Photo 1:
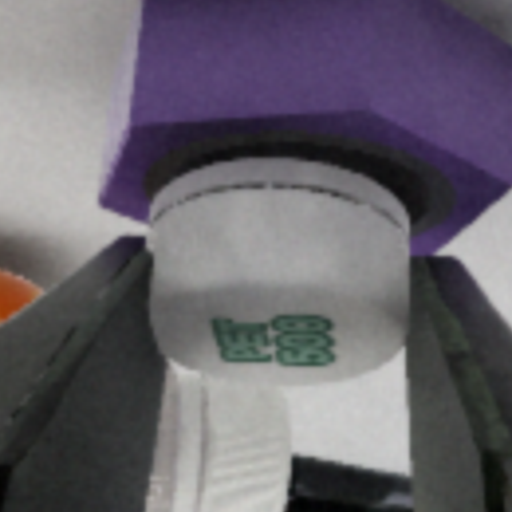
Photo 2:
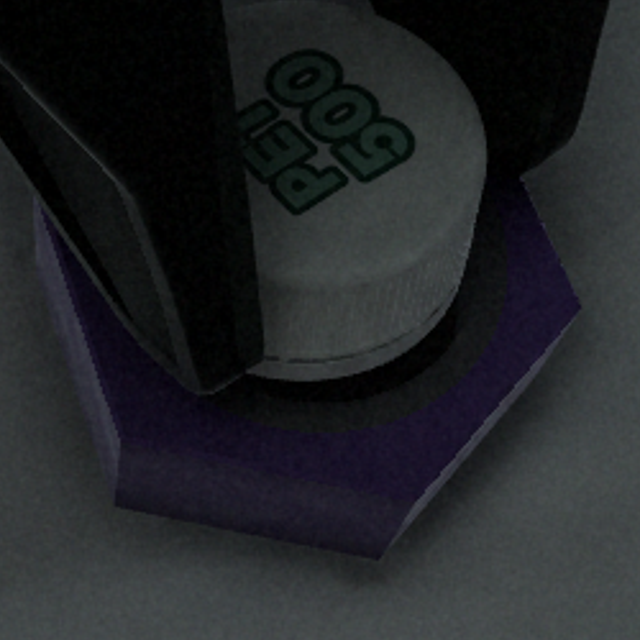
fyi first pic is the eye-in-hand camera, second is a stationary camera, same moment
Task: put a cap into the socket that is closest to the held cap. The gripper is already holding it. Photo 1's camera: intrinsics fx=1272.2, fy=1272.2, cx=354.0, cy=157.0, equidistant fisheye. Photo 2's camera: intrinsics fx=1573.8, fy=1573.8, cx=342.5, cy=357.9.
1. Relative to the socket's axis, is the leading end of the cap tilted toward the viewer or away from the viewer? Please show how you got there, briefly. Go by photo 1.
Leading end at (279, 225)
10 mm back along its center line: (275, 303)
If it were straight, that would be at (274, 307)
The difference has a component of 3.5 px toward the viewer
At about 2.61 px/mm, that's 3.5 / 2.61 = 1.3 mm
Its back end leans asin(1.3 / 10) = 7° that way, so its leading end points away from the viewer
=> Away
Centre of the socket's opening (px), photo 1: (299, 197)
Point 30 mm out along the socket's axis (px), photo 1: (287, 450)
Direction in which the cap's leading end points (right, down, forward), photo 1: [0.01, -0.85, 0.52]
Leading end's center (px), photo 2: (297, 234)
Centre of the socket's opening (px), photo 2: (312, 245)
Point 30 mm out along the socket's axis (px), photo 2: (369, 55)
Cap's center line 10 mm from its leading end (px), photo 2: (304, 165)
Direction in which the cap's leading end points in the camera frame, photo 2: [-0.09, 0.51, 0.86]
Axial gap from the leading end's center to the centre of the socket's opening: 3.7 mm
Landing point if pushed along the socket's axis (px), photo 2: (291, 253)
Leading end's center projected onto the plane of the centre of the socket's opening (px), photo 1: (281, 196)
